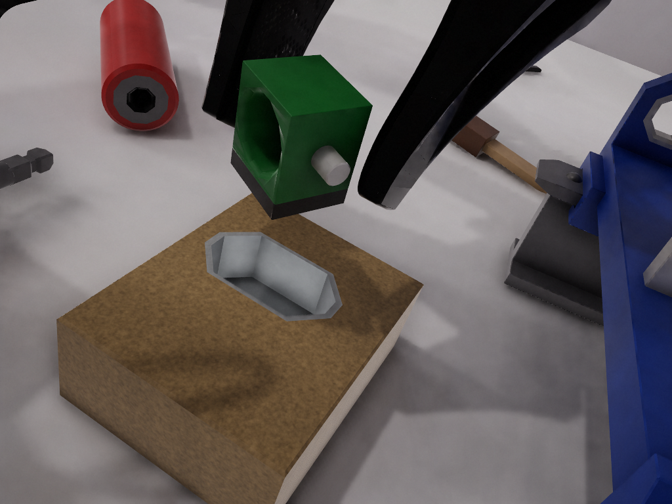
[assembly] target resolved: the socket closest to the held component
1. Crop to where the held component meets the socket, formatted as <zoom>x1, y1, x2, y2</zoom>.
<zoom>40, 0, 420, 380</zoom>
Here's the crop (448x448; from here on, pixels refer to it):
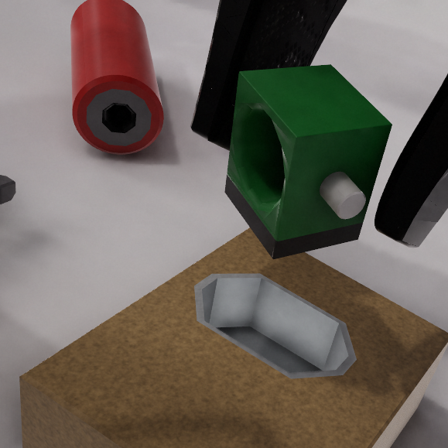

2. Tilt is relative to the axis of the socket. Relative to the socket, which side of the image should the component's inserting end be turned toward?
Left

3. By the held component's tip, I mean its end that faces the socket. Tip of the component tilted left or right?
Right

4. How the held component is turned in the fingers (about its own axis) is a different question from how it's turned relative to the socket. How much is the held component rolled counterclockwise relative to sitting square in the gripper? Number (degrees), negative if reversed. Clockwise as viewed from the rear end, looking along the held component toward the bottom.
-27.3

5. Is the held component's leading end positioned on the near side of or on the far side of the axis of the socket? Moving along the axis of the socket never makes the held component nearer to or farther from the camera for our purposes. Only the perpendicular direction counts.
far side

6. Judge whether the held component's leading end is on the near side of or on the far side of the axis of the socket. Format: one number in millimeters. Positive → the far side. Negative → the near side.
1

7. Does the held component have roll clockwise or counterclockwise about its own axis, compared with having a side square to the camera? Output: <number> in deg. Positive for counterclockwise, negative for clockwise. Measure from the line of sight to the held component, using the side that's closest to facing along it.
35.8

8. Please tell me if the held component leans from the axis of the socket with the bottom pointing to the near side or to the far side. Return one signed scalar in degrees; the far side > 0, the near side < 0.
5.0
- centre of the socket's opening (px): (274, 322)
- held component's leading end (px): (291, 216)
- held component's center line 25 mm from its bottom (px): (313, 109)
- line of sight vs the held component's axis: 52.6°
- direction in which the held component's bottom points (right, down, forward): [-0.22, 0.70, 0.68]

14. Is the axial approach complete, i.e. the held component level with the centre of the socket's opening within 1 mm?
no
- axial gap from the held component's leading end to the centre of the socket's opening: 28 mm
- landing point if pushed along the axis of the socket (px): (265, 317)
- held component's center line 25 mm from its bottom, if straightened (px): (319, 105)
